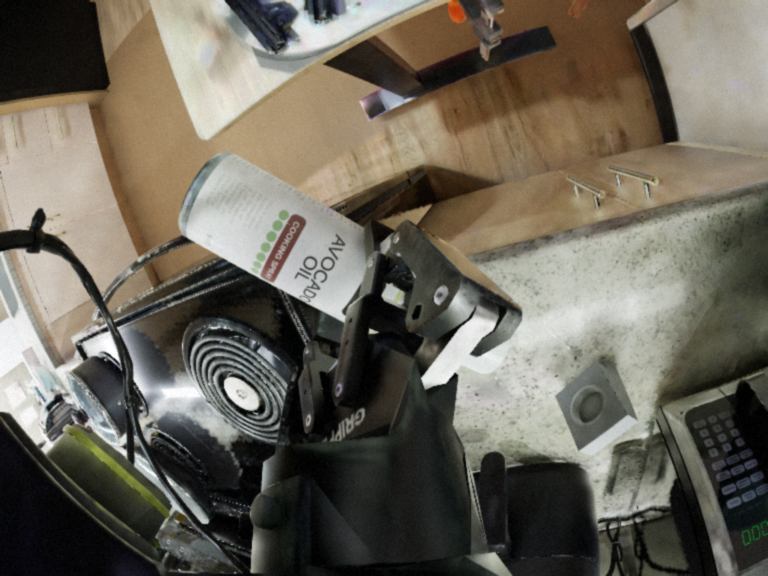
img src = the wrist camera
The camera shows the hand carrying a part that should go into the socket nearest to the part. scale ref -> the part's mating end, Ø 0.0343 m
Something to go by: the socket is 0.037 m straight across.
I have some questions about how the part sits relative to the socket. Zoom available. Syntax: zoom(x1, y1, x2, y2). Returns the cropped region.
zoom(240, 160, 630, 550)
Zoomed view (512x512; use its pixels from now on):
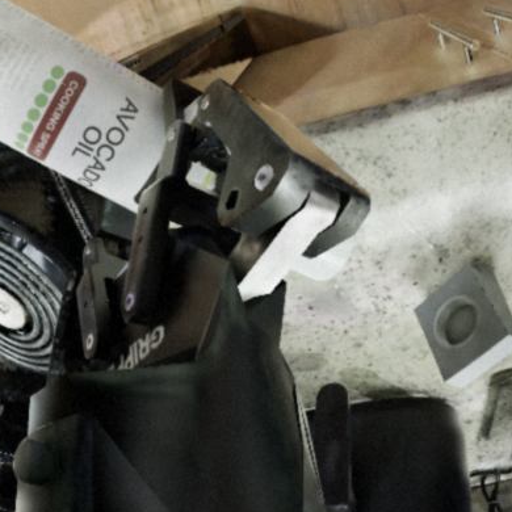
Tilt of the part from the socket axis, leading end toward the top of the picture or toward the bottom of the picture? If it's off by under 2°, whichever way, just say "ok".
ok
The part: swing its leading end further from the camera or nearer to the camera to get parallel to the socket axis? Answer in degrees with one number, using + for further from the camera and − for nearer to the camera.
0
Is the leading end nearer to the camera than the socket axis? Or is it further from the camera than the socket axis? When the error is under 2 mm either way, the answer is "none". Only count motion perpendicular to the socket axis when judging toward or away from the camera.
nearer
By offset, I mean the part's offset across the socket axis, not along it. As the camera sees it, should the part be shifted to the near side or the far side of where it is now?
the far side
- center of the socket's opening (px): [456, 321]
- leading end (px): [331, 252]
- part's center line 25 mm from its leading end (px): [297, 233]
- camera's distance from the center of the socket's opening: 37.4 cm
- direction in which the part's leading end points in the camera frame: [0.83, 0.47, 0.30]
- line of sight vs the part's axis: 52°
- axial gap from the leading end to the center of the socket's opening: 160.9 mm
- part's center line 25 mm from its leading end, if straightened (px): [297, 233]
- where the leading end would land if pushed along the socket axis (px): [469, 329]
